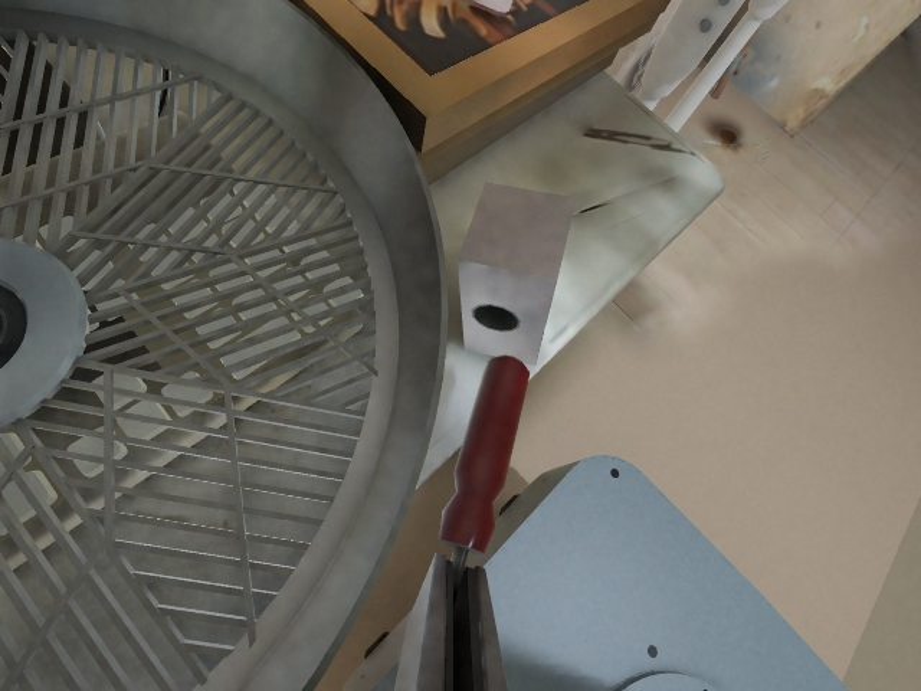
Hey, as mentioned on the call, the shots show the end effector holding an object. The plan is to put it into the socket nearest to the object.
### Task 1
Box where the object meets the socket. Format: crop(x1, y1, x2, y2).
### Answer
crop(370, 260, 670, 560)
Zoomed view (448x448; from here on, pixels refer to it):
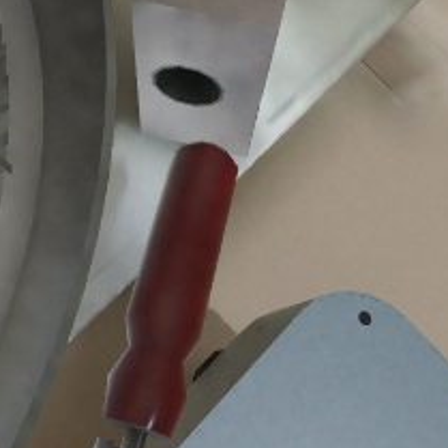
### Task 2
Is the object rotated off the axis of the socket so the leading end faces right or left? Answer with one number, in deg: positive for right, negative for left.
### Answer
0
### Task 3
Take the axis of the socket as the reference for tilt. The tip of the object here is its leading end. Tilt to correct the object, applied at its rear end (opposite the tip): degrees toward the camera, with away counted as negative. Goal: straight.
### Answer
-5°
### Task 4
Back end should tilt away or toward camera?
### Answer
away
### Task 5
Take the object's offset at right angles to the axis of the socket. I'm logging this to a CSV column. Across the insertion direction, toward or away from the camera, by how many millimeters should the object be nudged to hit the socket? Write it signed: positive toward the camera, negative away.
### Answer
2.5
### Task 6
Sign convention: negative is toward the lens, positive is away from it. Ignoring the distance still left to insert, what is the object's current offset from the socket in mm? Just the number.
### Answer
2.5
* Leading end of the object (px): (207, 153)
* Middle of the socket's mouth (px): (187, 86)
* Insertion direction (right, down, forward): [0.28, -0.86, 0.43]
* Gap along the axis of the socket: 0.0191 m
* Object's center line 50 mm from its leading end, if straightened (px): (164, 314)
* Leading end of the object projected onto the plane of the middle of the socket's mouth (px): (221, 100)
